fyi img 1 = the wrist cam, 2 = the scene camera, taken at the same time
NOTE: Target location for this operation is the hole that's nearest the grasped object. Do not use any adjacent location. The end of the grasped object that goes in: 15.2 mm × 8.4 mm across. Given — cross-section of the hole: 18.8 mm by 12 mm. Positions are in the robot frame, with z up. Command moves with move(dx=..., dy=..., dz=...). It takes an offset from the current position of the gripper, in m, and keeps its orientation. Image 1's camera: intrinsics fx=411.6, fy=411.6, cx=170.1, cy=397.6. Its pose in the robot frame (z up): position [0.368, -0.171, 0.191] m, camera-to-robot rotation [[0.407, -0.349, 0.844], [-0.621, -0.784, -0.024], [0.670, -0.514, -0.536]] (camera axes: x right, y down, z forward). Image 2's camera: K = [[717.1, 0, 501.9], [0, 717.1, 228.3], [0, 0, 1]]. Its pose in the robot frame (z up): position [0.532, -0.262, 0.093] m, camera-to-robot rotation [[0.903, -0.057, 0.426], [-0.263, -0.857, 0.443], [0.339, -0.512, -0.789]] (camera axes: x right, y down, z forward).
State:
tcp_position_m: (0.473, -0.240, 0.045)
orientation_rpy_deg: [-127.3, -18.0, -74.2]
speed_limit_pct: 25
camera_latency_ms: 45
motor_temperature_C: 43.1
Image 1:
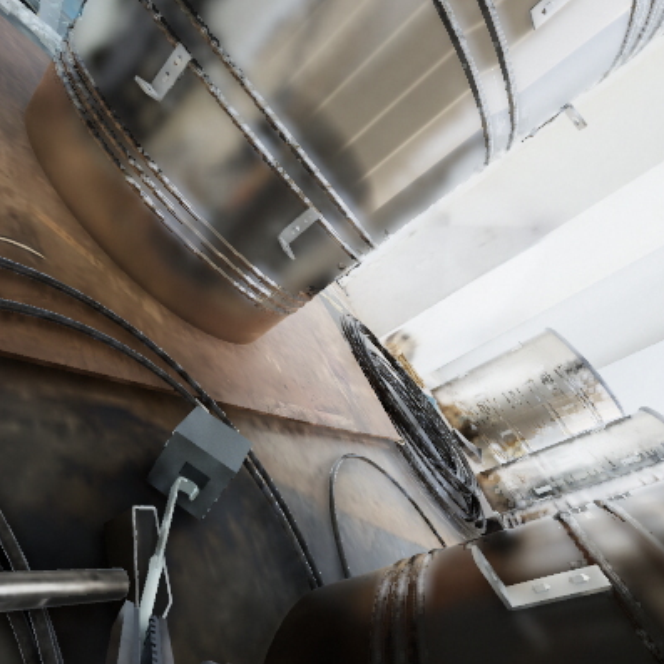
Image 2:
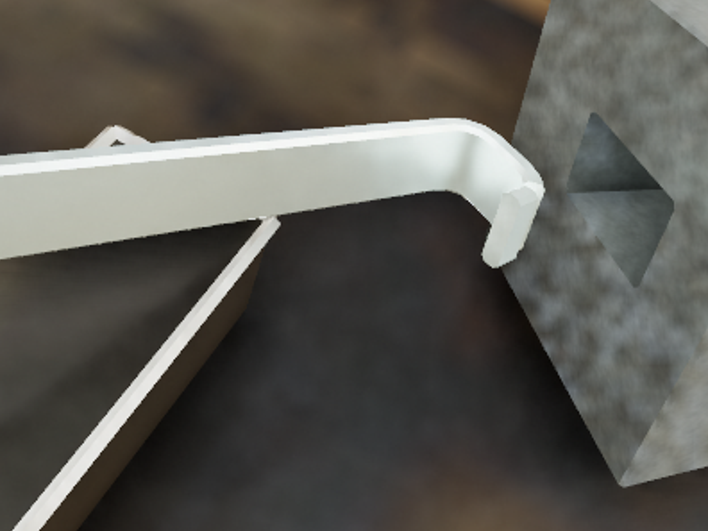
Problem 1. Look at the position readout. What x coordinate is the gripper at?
0.473 m
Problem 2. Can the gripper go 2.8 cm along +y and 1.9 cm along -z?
move(dx=0.000, dy=0.028, dz=-0.019)
